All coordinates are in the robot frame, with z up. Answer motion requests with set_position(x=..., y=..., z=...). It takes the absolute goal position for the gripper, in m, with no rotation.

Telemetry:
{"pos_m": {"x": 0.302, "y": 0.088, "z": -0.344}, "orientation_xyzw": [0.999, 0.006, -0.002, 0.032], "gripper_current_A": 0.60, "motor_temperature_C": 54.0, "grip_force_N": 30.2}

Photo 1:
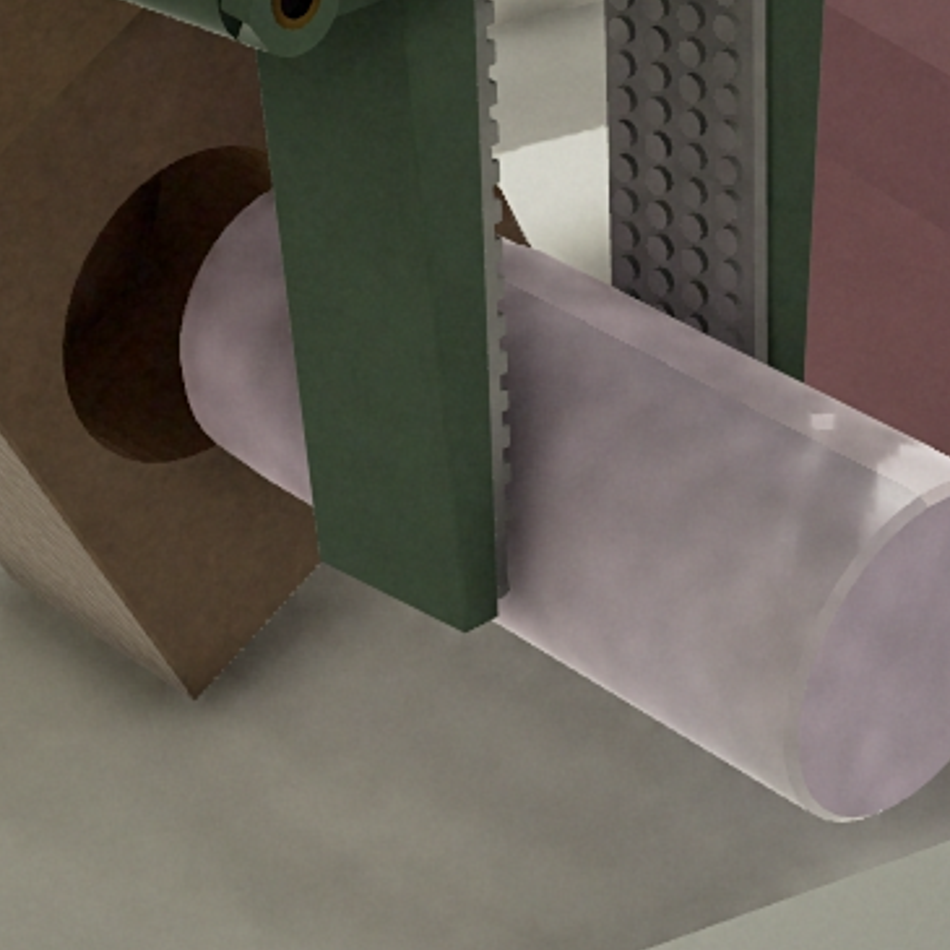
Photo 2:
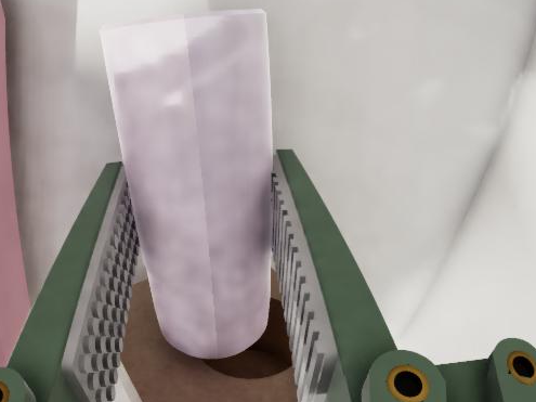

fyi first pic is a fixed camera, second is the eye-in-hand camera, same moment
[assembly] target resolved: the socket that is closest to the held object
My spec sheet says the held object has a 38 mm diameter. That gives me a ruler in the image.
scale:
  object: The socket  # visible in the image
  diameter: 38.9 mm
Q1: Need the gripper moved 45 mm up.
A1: set_position(x=0.302, y=0.088, z=-0.299)
